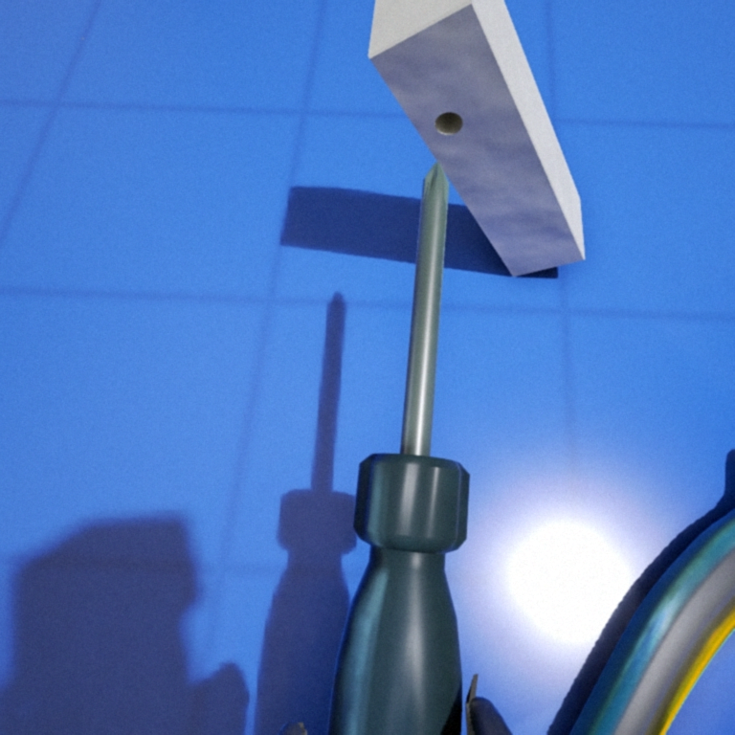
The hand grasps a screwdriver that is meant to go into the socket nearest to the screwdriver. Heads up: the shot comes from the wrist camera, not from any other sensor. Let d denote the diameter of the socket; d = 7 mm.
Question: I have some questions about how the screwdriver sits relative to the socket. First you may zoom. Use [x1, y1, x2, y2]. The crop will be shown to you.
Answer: [320, 30, 580, 290]
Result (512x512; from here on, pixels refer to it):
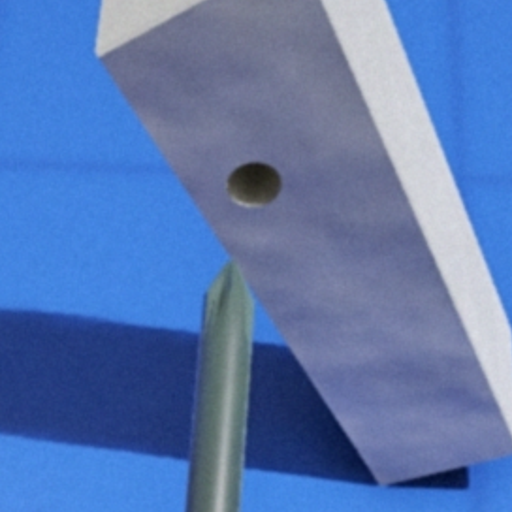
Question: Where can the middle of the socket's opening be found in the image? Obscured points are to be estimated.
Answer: [254, 185]
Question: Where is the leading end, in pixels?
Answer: [231, 263]
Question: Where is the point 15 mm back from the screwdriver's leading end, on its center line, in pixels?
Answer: [223, 375]
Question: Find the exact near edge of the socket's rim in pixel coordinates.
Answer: [255, 162]
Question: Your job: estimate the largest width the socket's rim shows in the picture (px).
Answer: 55
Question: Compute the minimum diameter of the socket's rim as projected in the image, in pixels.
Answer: 44
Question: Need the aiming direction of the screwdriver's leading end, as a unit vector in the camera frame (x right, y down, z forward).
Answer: [0.10, -0.96, 0.26]
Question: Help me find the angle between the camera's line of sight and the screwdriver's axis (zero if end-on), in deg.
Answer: 53.5
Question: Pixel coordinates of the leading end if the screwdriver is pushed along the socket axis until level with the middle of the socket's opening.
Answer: [236, 166]
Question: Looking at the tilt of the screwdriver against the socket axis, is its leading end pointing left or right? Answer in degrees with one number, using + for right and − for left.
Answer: 1.2
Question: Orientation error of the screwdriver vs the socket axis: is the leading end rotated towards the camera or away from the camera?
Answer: Towards
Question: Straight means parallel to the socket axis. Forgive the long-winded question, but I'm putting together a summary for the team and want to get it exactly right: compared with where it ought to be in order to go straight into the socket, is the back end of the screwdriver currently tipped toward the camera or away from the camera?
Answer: Away
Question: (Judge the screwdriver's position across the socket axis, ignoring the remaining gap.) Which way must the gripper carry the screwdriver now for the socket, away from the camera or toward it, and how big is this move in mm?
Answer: Away from the camera, 3 mm.
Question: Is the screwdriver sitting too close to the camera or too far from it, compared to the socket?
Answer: Too close
